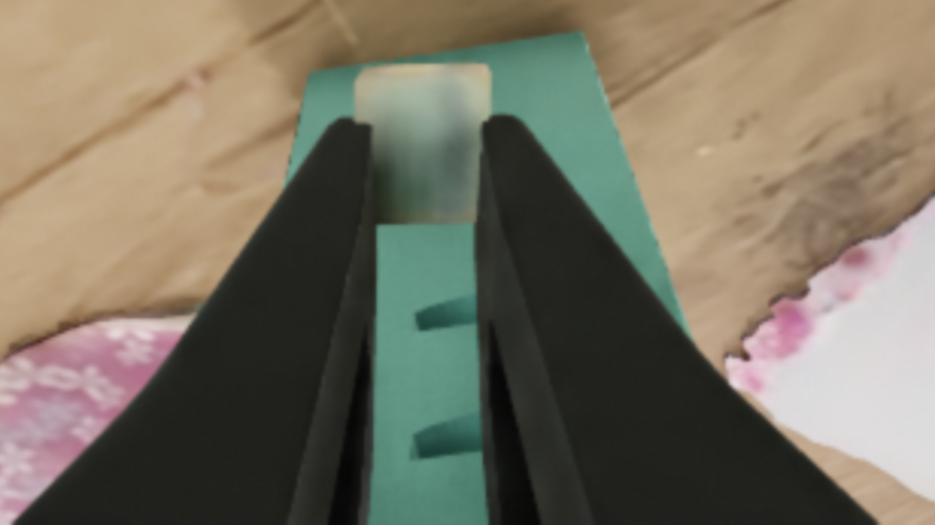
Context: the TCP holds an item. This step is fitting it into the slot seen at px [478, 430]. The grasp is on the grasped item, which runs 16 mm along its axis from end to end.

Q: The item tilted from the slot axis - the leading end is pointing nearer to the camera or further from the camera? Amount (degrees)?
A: Further, 12°

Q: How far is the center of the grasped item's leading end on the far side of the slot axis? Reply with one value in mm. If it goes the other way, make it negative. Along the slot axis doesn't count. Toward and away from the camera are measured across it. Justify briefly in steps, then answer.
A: Leading end at (422, 218), slot at (478, 430)
Gap along the axis ≈ 35.4 mm
Pushed straight in, it lands at (482, 515)
Its miss has a component of 83.0 px nearer to the camera
Scale that way ≈ 8.55 px/mm
Offset = 83.0 / 8.55 = 9.7 mm
So: -9.7

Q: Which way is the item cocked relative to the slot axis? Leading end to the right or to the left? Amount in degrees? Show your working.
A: Leading end at (422, 218)
10 mm back along its center line: (422, 127)
If it were straight, that would be at (401, 114)
The difference has a component of 18.7 px to the right
At about 13.04 px/mm, that's 18.7 / 13.04 = 1.4 mm
Its rear end leans asin(1.4 / 10) = 8° that way, so its leading end points to the left
So: Left, 8°

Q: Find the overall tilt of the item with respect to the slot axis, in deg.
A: 14°
